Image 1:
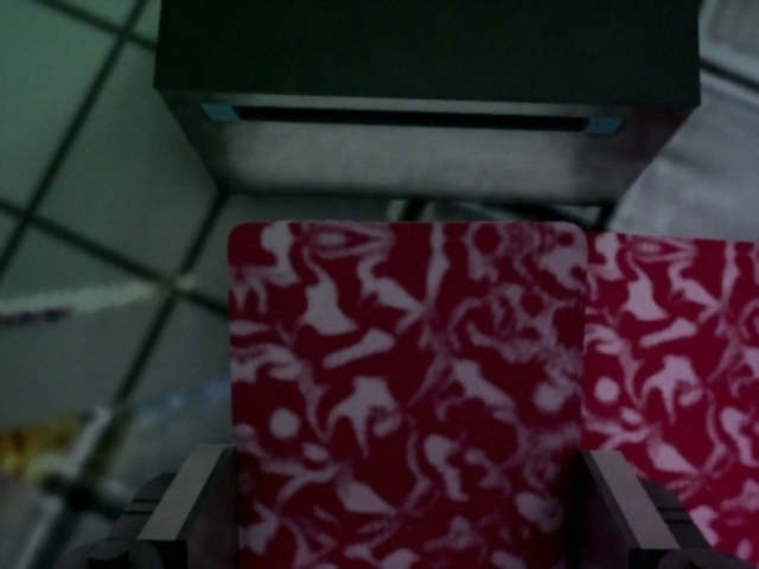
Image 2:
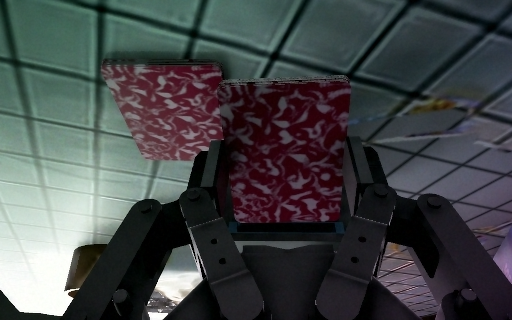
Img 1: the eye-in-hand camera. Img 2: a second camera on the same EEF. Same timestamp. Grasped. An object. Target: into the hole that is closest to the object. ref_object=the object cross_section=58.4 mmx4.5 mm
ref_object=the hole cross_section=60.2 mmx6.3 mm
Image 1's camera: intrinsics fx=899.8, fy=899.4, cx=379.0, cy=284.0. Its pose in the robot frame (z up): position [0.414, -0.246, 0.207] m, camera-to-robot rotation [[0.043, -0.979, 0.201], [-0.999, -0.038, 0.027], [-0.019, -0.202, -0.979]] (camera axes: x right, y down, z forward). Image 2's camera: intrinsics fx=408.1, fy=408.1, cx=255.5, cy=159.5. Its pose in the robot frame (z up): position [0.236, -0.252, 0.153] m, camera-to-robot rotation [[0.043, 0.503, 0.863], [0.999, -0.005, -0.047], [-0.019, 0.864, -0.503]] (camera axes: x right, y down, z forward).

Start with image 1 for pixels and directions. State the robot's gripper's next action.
Swing the object's back end 20° to the near side, pivoting on its leading end. Shift the object 0.002 m to the far side. Then push it straight in.
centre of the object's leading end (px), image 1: (407, 220)
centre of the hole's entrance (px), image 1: (410, 118)
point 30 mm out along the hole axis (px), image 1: (403, 292)
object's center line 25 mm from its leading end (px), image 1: (406, 369)
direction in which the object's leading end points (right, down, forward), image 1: [0.00, -0.99, -0.15]
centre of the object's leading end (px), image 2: (286, 219)
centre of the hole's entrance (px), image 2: (286, 227)
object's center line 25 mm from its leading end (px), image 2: (285, 187)
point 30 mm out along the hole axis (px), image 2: (287, 207)
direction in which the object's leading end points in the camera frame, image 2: [0.06, 0.77, 0.64]
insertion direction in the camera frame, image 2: [0.04, 0.50, 0.86]
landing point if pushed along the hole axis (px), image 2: (285, 230)
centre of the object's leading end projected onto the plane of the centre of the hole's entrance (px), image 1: (411, 114)
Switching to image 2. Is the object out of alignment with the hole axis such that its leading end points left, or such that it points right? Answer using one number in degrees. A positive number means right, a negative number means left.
3
